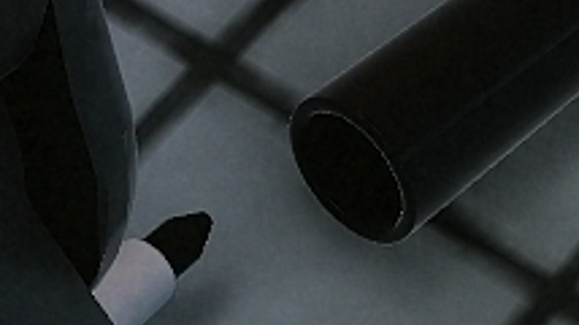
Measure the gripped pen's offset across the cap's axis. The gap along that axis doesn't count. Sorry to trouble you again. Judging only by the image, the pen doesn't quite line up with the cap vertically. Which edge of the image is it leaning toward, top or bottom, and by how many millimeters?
Top, 4.3 mm

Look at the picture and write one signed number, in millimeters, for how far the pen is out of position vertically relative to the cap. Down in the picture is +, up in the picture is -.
-4.3 mm

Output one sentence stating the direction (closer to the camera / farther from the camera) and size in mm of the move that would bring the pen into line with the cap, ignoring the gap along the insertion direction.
Move it 1.7 mm closer to the camera.

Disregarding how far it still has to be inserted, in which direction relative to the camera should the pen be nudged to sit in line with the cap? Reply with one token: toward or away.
toward

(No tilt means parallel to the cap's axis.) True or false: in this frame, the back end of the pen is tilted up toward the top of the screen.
False

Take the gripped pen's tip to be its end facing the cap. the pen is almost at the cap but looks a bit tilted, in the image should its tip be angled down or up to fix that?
its tip should be angled down.
